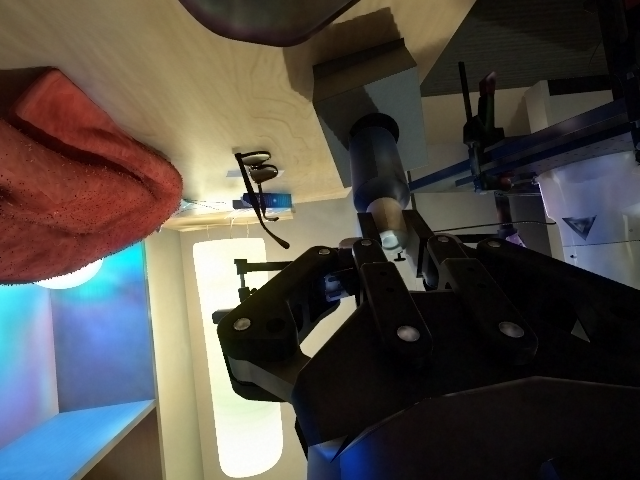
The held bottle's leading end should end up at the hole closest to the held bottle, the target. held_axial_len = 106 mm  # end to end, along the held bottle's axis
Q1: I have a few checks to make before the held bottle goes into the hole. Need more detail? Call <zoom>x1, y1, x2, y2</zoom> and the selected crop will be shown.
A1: <zoom>270, 80, 490, 300</zoom>
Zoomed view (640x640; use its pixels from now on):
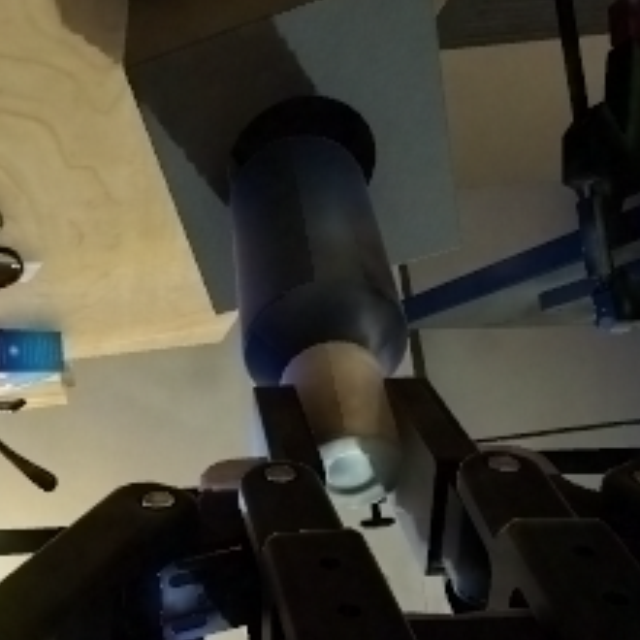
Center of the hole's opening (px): [301, 166]
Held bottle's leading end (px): [296, 194]
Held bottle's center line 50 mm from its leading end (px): [320, 301]
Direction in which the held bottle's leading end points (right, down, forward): [0.01, -0.71, 0.70]
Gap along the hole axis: 3.0 mm
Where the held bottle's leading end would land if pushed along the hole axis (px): [294, 189]
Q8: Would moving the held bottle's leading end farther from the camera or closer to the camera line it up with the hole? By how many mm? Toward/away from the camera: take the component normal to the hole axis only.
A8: Closer, 5.9 mm
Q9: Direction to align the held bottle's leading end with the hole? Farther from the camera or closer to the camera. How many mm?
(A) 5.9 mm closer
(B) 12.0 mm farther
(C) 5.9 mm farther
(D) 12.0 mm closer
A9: A
